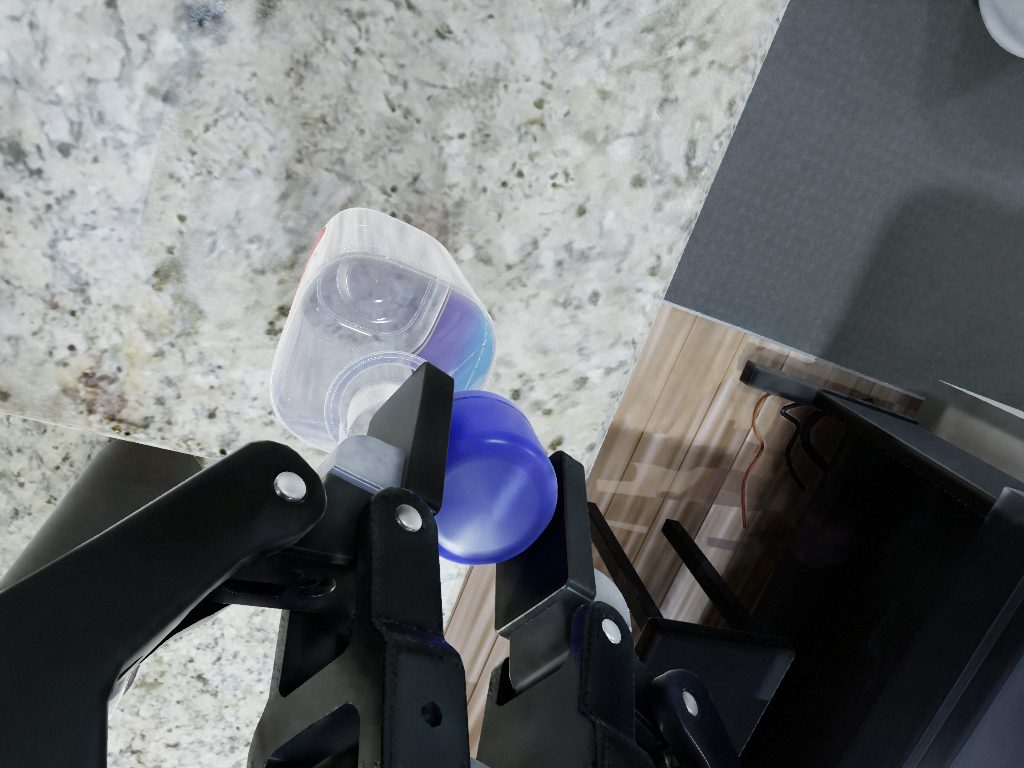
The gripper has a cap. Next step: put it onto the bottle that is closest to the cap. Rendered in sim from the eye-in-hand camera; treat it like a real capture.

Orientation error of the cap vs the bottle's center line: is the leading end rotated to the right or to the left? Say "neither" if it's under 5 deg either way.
neither
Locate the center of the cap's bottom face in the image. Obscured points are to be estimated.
[468, 453]
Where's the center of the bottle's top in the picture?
[393, 443]
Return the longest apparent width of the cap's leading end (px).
137
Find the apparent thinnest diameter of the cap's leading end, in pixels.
121
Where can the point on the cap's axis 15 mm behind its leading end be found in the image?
[479, 485]
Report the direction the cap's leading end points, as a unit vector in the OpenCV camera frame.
[-0.21, -0.35, 0.91]
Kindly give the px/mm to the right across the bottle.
4.3
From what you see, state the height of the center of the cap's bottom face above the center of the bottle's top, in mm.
10.7
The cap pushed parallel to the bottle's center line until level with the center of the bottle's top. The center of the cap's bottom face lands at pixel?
[462, 433]
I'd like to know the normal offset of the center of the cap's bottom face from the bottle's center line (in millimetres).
16.2
